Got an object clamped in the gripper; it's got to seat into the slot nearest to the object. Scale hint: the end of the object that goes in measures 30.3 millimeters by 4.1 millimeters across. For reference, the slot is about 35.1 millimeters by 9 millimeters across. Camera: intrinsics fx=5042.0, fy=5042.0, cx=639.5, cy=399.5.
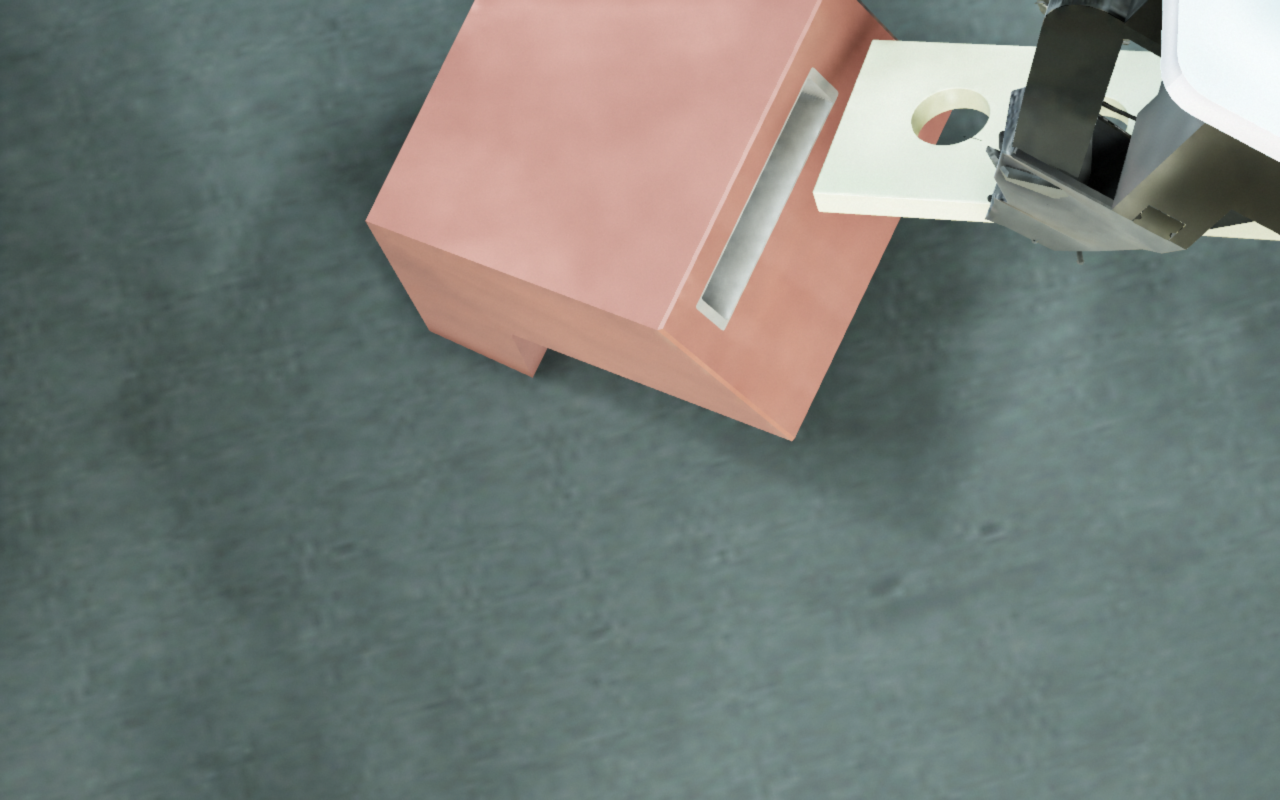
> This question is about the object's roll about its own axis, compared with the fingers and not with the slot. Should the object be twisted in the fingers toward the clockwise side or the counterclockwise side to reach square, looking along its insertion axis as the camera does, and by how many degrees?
the counterclockwise side, 3.3 degrees

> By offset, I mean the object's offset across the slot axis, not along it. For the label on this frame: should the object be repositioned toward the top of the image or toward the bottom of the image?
Bottom

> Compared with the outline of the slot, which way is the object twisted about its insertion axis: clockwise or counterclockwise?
It's twisted clockwise.

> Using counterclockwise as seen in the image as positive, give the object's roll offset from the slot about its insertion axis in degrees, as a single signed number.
-23.2

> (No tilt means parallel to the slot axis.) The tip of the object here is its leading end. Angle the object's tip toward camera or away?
away

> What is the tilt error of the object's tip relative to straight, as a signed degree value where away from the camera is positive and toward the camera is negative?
-9.5°

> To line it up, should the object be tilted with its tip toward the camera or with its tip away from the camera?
Tilt it 9.5° with its tip away from the camera.

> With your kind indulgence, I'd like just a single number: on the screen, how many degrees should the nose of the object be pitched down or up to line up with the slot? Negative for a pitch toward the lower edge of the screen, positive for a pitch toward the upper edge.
+14.7°

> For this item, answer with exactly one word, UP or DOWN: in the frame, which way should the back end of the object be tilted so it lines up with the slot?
DOWN
